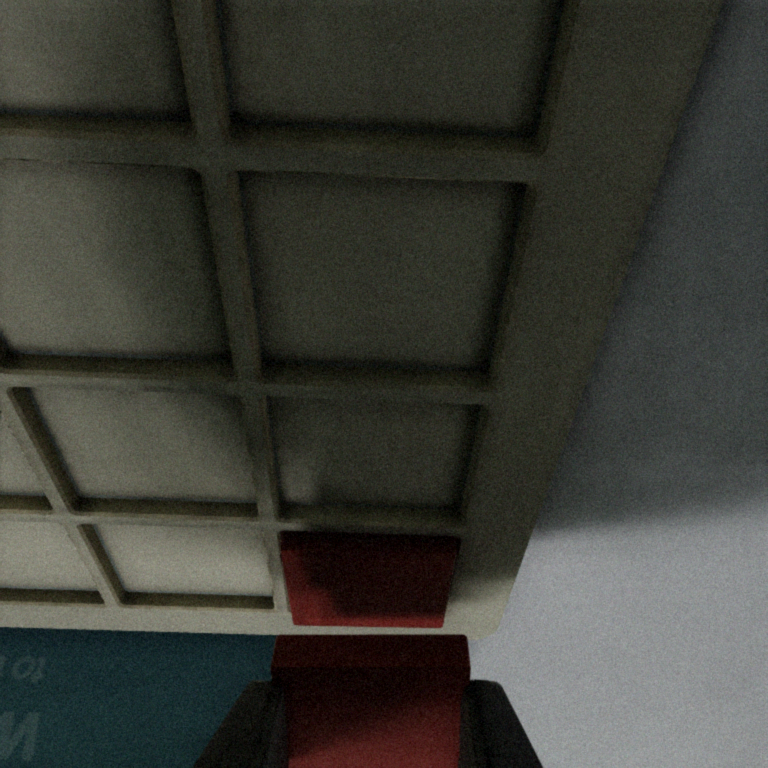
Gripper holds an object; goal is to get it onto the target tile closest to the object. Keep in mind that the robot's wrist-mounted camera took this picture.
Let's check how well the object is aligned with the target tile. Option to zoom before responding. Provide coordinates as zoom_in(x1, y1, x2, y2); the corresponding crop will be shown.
zoom_in(190, 398, 560, 768)
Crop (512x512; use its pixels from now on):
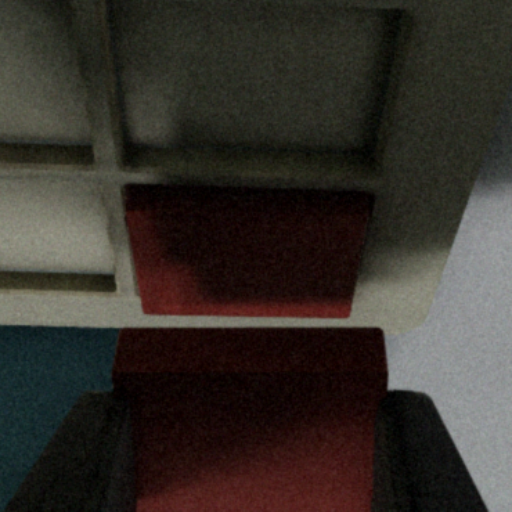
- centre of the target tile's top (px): x=246, y=270
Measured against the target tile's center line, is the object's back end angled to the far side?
no
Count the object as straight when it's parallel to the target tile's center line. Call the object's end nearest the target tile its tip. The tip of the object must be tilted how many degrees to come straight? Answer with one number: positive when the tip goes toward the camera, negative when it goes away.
+19°
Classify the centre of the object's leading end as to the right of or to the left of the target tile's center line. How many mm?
1.1 mm right
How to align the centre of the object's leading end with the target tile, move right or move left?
left
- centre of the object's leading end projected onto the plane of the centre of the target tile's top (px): x=256, y=267
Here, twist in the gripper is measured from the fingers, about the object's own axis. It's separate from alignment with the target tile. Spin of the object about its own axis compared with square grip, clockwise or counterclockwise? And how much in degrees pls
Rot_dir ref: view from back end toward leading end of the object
2 degrees counterclockwise
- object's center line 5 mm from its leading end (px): x=252, y=459
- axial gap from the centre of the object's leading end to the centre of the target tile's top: 15.9 mm
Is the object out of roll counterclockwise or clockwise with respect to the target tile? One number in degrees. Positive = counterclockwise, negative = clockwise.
2
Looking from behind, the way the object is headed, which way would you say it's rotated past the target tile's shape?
Counterclockwise.
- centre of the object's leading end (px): x=253, y=415
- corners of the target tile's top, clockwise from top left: x=122, y=210, x=370, y=214, x=350, y=320, x=141, y=316
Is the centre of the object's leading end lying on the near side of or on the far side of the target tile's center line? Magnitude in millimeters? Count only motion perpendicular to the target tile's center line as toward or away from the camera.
0.6 mm to the near side
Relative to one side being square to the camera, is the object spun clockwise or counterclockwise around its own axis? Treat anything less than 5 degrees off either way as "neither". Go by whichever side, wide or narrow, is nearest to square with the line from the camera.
neither
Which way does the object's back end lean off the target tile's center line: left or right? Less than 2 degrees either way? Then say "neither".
neither
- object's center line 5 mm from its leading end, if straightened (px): x=252, y=468
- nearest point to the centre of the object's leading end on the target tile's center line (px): x=242, y=416
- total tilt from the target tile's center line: 19 degrees
